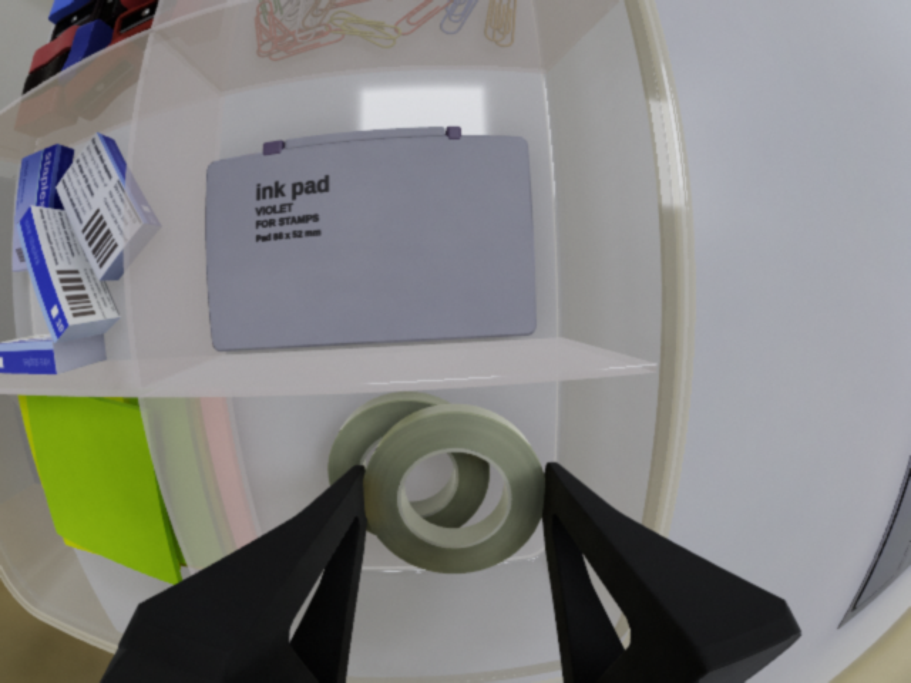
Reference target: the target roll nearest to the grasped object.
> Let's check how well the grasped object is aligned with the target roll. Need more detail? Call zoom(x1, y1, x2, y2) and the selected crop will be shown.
zoom(170, 213, 640, 683)
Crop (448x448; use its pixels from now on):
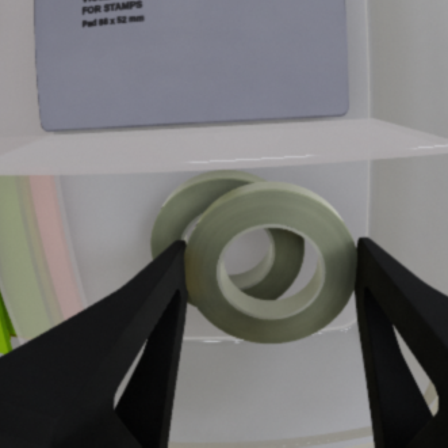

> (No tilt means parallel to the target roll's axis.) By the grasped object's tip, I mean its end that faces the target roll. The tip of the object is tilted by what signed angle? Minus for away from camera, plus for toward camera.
-4°

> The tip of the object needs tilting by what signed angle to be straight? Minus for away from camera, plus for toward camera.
+4°

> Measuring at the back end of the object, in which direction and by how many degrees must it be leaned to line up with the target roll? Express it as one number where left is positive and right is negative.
-4°

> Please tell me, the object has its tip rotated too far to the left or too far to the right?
Too far to the right.

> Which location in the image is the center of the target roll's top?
[227, 252]

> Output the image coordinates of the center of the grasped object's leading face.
[270, 260]

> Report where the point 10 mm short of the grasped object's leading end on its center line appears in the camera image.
[271, 274]

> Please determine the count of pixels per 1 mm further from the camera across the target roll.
2.6

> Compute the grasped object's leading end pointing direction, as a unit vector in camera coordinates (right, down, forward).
[-0.01, -0.07, 1.00]

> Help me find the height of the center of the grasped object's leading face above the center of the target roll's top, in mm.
6.8

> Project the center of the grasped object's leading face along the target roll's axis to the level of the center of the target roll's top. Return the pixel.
[269, 250]

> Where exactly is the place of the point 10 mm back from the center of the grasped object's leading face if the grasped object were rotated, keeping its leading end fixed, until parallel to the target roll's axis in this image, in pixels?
[273, 276]
